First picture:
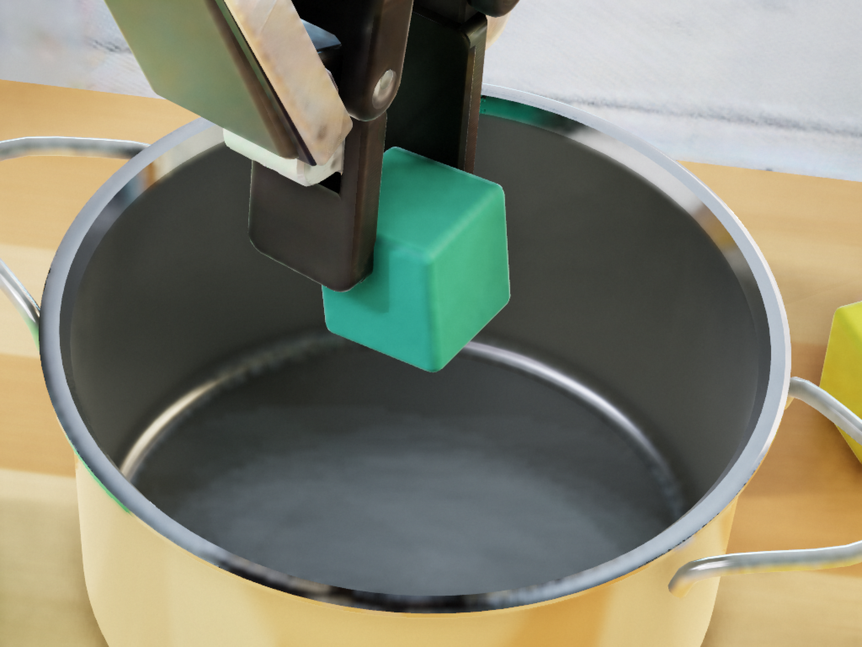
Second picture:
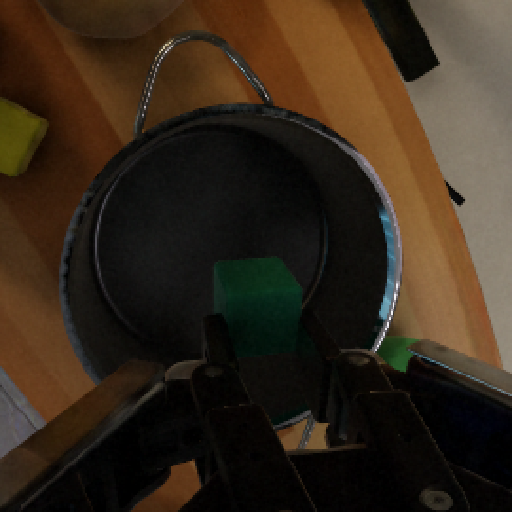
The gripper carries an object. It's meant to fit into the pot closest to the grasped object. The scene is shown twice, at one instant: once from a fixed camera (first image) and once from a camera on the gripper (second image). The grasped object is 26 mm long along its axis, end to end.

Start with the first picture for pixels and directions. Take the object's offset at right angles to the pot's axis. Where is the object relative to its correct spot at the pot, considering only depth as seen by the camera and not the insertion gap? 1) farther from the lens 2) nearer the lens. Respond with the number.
2

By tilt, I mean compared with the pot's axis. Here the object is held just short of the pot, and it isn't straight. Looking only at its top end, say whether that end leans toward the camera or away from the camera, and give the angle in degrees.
Away from the camera, 5°

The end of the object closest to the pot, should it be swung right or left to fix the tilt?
It should be swung left.
